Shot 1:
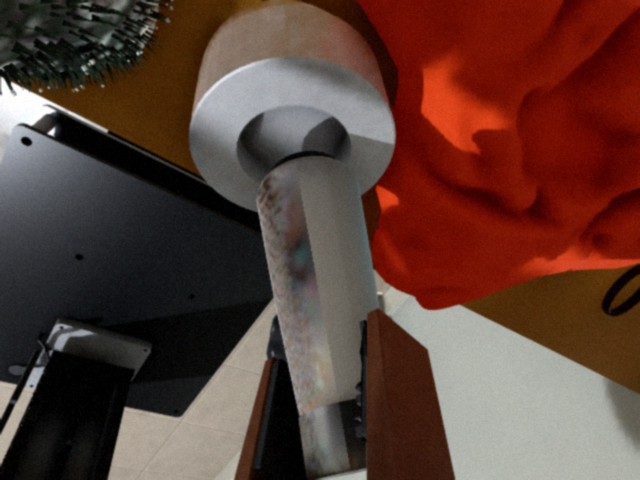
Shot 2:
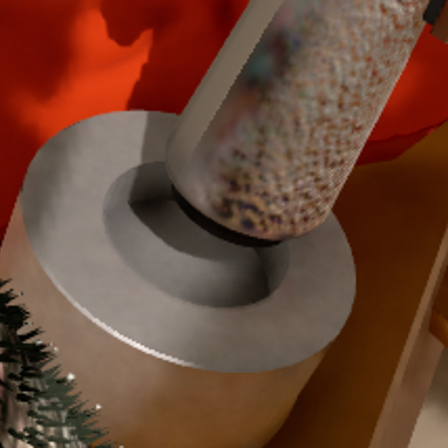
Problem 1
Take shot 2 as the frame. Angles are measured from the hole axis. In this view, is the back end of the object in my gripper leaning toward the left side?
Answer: No
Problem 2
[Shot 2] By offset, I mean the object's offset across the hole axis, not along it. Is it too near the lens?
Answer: No
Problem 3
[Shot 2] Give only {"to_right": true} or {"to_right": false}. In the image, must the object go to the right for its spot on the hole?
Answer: {"to_right": false}
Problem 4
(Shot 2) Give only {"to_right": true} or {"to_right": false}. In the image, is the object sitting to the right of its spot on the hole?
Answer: {"to_right": true}
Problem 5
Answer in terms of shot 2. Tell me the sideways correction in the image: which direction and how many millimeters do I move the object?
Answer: Left, 4 mm
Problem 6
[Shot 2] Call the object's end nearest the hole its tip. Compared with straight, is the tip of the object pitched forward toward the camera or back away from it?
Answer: The tip is pitched forward toward the camera.
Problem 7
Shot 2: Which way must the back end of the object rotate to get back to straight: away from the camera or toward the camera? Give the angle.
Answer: Toward the camera, 7°
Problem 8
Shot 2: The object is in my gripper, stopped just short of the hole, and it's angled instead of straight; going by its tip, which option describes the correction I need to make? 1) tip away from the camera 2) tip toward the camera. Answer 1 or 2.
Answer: 1
